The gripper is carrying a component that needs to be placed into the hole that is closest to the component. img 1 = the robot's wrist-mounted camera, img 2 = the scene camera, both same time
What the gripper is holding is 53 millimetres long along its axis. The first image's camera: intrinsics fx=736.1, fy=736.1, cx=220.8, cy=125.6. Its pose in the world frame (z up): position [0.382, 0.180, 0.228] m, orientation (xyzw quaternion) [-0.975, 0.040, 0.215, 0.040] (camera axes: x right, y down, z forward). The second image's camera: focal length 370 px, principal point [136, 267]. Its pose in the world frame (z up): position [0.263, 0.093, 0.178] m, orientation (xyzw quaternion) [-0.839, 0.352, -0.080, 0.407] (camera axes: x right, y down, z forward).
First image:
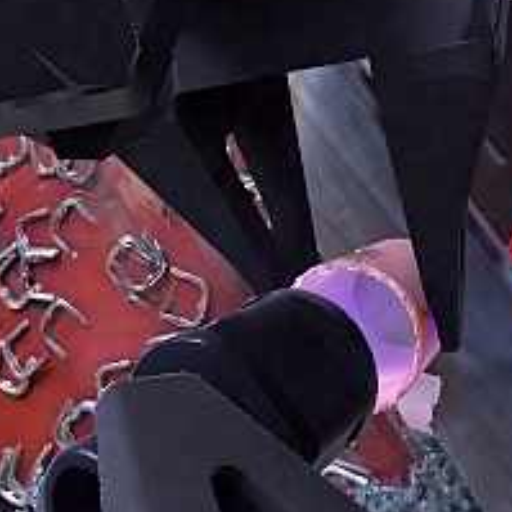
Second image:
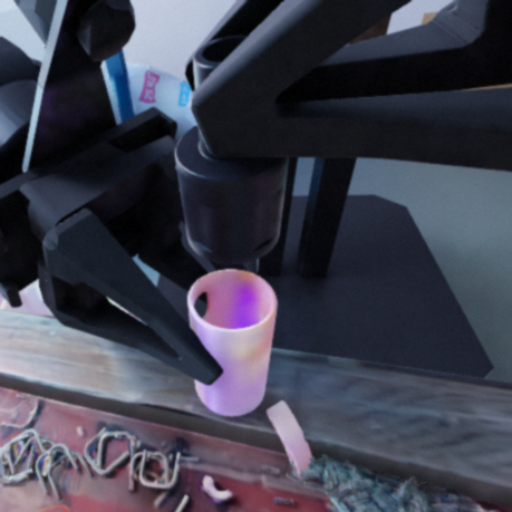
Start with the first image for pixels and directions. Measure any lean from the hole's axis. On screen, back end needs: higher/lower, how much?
Higher, 5°
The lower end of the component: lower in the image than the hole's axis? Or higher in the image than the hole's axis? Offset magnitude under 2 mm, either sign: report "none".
none
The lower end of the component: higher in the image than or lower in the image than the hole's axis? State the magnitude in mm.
Higher, 0.6 mm
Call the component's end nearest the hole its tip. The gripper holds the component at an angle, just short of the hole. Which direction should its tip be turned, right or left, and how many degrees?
Left, 8 degrees
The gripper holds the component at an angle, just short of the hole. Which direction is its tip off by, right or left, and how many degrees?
Right, 8 degrees
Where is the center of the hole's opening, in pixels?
[347, 337]
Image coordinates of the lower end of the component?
[303, 367]
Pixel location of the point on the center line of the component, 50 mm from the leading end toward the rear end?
[102, 503]
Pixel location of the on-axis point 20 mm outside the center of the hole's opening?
[317, 359]
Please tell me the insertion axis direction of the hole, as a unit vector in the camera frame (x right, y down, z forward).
[0.42, 0.06, 0.90]
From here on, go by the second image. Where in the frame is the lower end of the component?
[232, 231]
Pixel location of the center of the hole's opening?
[231, 297]
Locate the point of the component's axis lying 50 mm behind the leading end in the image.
[228, 63]
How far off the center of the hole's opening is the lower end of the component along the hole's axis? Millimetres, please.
28.8 mm
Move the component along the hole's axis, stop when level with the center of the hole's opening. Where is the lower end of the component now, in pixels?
[230, 296]
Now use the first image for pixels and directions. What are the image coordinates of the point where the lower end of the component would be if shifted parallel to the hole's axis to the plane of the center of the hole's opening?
[348, 334]
